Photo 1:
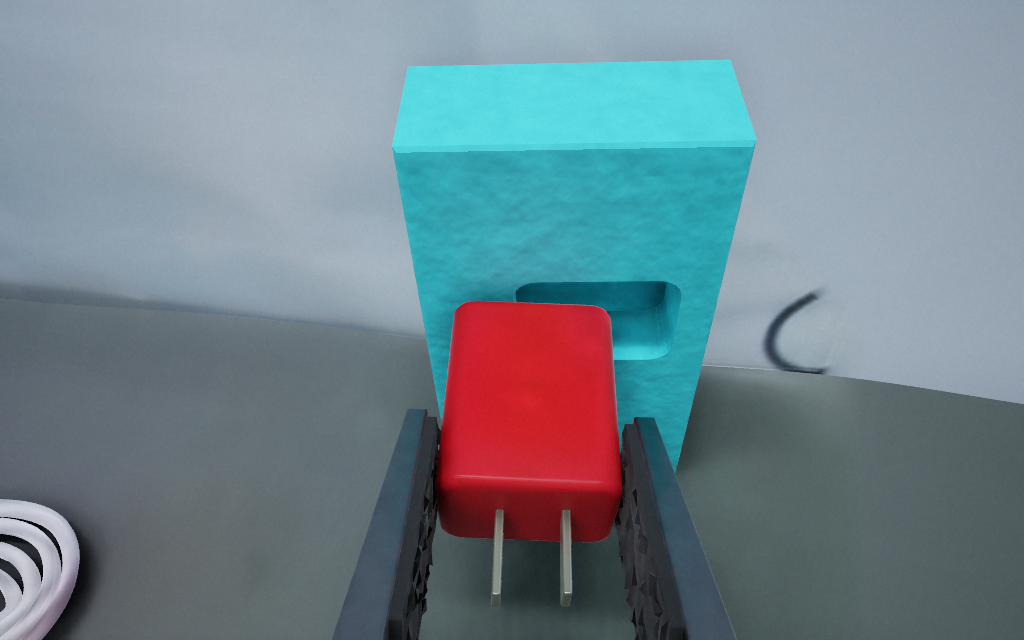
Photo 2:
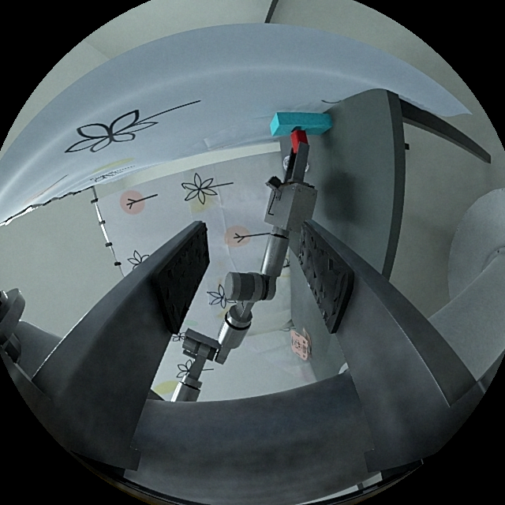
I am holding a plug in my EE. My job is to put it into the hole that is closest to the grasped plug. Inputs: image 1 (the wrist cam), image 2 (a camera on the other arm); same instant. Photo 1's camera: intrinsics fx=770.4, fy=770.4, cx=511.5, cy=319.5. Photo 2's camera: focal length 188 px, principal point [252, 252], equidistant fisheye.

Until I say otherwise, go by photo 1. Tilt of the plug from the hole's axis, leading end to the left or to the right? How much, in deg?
right, 1°

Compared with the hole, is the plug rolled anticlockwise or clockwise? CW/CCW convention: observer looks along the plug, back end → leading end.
clockwise

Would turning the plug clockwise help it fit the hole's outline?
No.

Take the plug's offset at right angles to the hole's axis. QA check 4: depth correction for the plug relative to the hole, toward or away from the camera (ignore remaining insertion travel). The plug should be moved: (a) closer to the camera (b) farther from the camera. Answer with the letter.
a

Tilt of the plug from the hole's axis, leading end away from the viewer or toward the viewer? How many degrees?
toward, 1°

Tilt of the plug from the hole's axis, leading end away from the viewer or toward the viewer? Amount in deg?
toward, 1°

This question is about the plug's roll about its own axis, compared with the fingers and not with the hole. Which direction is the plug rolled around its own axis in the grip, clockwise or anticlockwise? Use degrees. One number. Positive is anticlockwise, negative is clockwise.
1

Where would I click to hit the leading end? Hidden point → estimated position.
[530, 335]

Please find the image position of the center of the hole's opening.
[595, 323]

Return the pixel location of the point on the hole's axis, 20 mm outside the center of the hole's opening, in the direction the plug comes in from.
[600, 391]

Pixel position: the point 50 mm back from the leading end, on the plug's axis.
[526, 532]

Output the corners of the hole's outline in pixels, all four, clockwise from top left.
[512, 282], [684, 280], [669, 359], [515, 360]

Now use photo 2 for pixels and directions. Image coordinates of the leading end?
[297, 132]

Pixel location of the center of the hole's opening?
[298, 129]

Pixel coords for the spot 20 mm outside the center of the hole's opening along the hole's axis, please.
[300, 137]

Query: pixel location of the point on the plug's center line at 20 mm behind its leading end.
[299, 140]

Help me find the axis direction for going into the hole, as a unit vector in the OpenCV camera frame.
[-0.15, -0.95, -0.26]

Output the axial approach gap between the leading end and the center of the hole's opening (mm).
2 mm

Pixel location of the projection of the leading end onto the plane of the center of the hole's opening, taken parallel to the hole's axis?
[297, 131]

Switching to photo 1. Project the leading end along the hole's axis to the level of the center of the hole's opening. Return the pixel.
[530, 329]

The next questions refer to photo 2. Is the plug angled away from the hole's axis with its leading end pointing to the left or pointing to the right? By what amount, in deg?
0°
